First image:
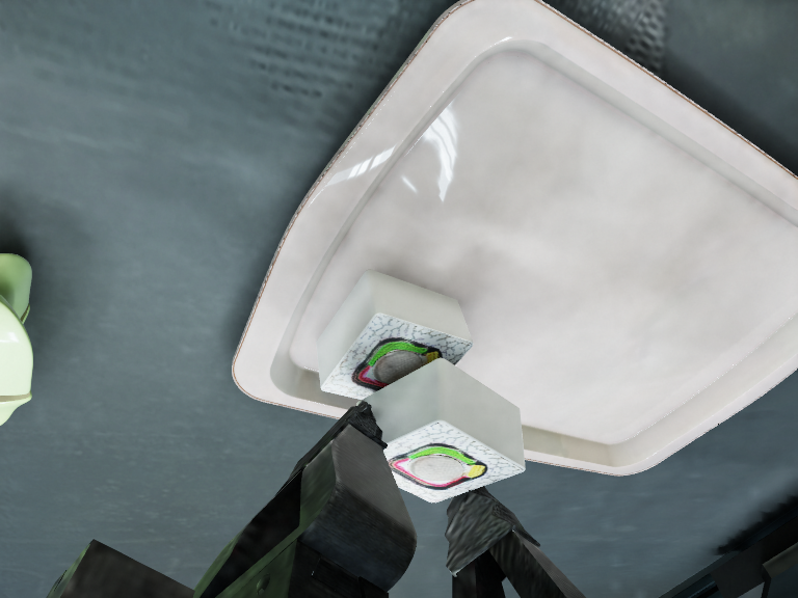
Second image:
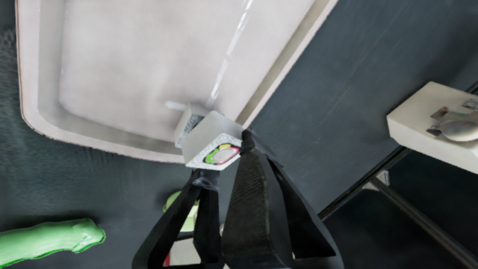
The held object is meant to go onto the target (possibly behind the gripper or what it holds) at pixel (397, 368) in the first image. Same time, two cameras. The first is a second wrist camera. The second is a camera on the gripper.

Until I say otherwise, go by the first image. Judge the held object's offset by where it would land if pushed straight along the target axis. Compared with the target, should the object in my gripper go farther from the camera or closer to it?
It should go closer to the camera.
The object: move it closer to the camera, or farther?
Closer
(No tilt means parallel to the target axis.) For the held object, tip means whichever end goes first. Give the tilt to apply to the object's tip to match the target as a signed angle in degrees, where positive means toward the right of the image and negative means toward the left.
-14.2°
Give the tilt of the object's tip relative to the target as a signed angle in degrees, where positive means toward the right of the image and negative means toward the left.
+14.2°
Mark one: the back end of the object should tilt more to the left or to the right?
right
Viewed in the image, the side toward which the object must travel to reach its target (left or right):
Left
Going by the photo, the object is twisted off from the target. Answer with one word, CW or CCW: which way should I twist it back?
CCW
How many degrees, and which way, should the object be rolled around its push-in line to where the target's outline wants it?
12.1° counterclockwise.
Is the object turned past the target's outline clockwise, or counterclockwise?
clockwise
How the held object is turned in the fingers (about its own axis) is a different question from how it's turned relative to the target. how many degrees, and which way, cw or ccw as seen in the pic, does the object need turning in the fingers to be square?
4.7° ccw
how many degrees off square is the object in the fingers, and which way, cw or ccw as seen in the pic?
4.7° cw
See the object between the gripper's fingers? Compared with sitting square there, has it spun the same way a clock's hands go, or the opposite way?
It has spun the same way as a clock's hands, by 4.7°.
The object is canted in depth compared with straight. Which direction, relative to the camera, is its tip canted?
Toward the camera
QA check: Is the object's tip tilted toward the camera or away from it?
The tip is tilted 2.4° toward the camera.
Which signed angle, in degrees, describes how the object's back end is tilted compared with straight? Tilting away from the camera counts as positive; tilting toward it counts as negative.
+2.4°
